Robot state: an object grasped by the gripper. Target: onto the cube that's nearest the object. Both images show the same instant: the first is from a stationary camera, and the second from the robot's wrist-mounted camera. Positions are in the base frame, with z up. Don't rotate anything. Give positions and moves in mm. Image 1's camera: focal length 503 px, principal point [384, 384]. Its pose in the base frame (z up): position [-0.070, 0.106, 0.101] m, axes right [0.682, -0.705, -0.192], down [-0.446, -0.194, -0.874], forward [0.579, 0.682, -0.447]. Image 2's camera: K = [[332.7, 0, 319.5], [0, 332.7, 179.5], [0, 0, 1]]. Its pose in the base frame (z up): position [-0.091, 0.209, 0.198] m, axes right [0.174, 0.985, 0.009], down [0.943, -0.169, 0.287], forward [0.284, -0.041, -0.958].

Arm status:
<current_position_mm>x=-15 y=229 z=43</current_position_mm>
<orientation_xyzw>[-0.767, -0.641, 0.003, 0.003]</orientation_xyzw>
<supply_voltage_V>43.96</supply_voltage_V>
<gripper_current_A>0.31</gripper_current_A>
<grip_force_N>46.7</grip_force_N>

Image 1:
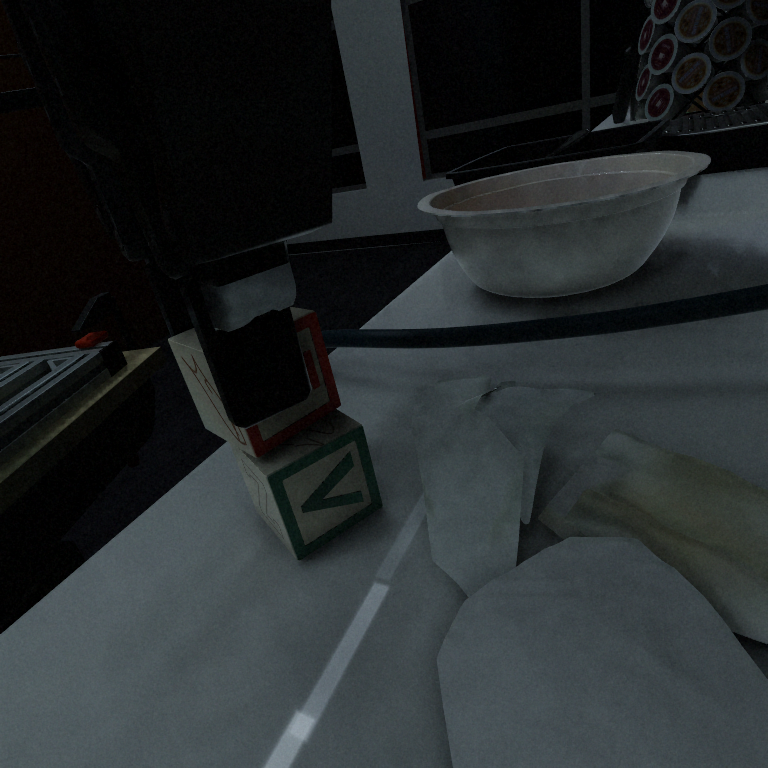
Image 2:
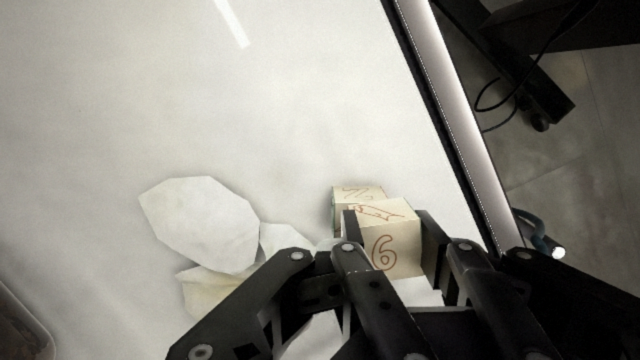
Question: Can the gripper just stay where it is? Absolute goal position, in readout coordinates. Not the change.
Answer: x=-15 y=229 z=43
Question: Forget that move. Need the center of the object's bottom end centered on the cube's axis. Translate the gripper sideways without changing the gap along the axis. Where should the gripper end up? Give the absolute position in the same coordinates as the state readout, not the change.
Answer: x=-15 y=220 z=43
